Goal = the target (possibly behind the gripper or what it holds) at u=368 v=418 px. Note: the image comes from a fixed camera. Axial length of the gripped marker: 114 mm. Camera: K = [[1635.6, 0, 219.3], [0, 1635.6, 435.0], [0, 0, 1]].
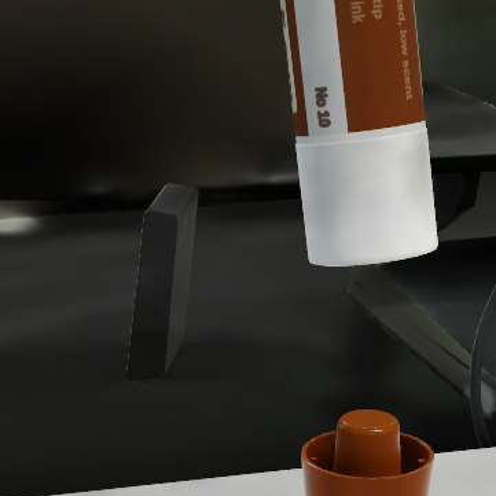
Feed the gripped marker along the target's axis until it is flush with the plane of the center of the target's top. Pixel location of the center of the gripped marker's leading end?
(368, 418)
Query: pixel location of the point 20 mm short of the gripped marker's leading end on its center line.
(357, 107)
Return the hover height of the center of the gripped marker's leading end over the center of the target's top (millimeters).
24
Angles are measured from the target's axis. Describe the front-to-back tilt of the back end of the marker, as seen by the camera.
Leaning away from the camera
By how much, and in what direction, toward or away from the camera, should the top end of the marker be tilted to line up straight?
8° toward the camera
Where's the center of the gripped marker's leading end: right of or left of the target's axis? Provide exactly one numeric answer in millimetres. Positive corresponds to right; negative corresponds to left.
0
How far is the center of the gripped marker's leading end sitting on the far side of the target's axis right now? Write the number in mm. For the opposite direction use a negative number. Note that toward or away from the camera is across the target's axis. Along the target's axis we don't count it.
0
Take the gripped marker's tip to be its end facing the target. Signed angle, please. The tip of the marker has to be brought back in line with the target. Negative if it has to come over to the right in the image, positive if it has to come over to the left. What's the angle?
7°
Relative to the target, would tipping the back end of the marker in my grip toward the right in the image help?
Yes
